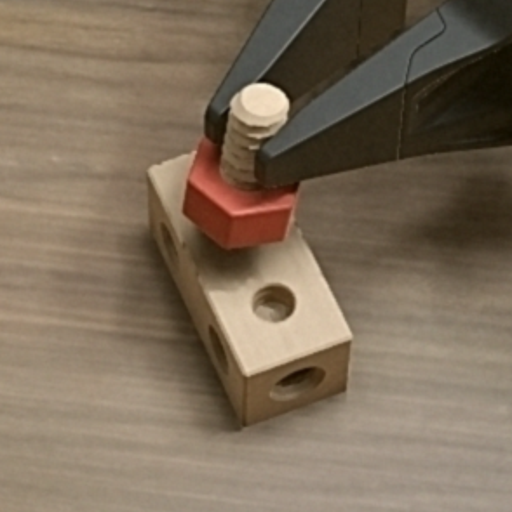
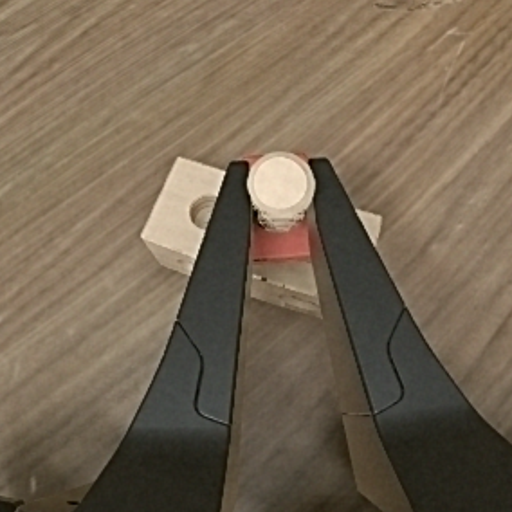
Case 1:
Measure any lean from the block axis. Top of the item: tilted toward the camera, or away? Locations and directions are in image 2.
Toward
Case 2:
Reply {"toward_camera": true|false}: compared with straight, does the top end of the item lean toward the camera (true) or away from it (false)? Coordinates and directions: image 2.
{"toward_camera": true}
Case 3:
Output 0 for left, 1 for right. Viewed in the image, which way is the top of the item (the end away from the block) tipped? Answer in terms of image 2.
1
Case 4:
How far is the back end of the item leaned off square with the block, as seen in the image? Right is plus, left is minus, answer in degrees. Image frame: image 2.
2°
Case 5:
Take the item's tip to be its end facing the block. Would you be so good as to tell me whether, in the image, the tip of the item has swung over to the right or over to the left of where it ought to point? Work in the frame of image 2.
It has swung 2° over to the left.
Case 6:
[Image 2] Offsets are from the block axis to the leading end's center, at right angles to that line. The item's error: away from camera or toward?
Toward the camera.
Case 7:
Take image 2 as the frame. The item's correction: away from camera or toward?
Away from the camera.
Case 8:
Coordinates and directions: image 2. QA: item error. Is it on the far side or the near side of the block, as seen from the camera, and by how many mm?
Near side, 1.4 mm
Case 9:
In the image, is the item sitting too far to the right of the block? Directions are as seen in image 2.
Yes
